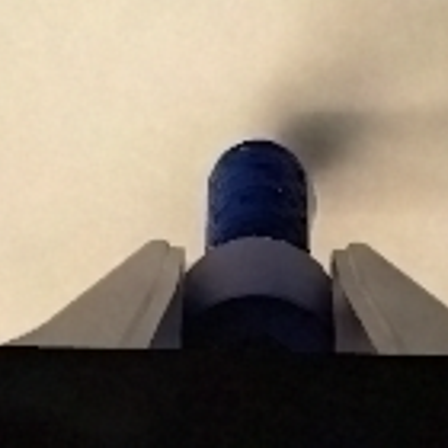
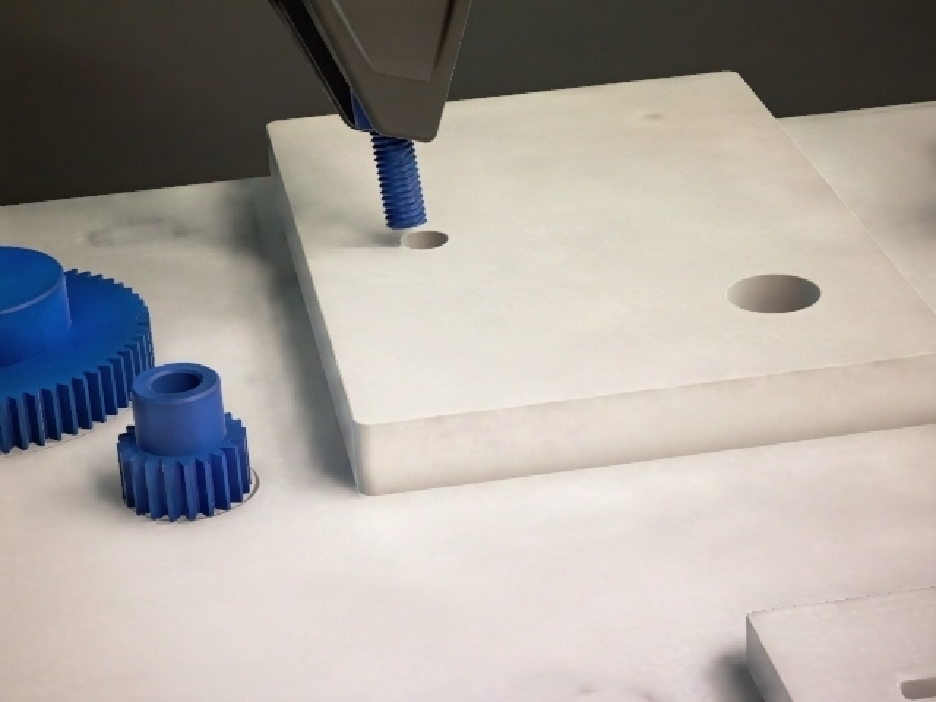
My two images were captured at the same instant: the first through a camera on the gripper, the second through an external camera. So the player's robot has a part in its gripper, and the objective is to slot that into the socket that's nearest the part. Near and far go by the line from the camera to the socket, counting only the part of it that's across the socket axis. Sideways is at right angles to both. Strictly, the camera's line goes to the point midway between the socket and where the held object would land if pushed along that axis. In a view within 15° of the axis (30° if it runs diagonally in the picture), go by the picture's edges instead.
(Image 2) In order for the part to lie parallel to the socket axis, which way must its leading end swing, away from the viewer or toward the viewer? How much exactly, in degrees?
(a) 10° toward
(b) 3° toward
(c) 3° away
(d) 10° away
d
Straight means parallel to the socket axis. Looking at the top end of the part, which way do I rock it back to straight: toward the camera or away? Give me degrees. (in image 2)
Toward the camera, 10°
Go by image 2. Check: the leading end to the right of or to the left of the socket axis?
Left
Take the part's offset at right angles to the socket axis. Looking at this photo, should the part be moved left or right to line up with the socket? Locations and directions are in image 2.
It should be moved right.
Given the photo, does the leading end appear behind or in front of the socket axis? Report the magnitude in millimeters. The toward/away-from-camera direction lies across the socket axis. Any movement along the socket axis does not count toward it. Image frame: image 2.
1.1 mm in front
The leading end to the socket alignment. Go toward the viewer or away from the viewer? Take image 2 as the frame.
Away
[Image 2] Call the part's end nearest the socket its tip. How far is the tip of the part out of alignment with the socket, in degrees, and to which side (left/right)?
6 degrees, right
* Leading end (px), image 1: [257, 184]
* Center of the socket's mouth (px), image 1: [262, 200]
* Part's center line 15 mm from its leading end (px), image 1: [257, 283]
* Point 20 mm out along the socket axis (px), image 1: [208, 334]
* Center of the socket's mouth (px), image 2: [424, 239]
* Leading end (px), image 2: [406, 224]
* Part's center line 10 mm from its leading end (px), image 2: [398, 173]
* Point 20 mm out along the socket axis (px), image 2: [417, 142]
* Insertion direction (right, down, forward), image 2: [0.06, 0.90, 0.42]
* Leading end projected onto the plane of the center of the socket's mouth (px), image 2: [408, 242]
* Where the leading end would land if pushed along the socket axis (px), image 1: [266, 162]
